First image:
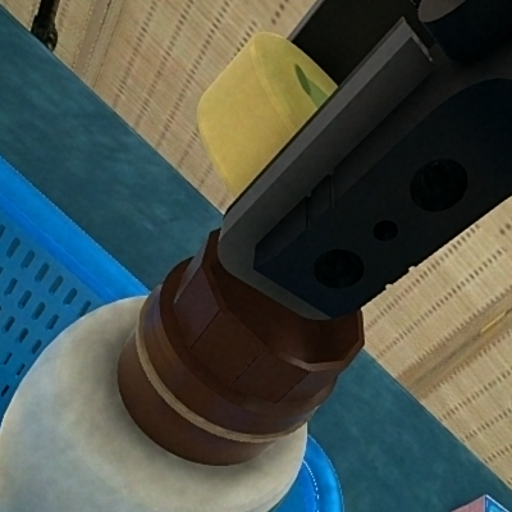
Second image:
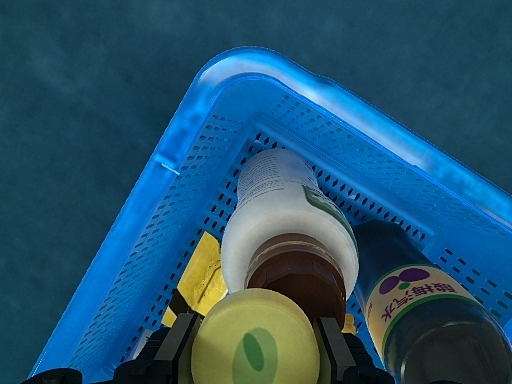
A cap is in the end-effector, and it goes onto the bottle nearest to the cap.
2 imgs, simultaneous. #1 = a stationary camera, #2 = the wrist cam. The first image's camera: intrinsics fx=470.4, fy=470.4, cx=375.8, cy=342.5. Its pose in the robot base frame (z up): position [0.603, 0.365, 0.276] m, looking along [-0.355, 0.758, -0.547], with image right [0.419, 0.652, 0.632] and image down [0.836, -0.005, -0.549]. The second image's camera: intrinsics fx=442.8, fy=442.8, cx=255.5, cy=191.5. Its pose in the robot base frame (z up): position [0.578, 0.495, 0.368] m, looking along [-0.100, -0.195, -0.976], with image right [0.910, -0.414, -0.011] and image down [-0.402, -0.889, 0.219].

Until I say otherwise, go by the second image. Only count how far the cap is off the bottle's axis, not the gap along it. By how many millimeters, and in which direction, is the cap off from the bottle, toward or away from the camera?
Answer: 5.6 mm away from the camera
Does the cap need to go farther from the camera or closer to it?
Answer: Closer to the camera, by 5.6 mm.
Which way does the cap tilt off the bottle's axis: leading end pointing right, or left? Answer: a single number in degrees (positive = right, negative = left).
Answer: 0.2
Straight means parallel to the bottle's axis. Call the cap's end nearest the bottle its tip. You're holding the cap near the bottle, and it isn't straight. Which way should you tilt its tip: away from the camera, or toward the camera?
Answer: toward
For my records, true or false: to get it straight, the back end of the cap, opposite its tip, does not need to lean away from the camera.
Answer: False
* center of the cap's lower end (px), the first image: [288, 190]
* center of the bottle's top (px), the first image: [292, 292]
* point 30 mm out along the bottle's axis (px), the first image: [401, 168]
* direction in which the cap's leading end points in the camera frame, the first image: [-0.76, 0.49, 0.42]
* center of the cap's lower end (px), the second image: [256, 345]
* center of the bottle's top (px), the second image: [298, 313]
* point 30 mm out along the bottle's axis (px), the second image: [307, 364]
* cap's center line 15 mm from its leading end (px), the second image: [254, 364]
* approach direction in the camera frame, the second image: [0.01, -0.22, 0.98]
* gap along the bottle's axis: 9.4 mm
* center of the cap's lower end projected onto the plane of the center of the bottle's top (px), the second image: [256, 330]
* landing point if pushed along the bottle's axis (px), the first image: [263, 225]
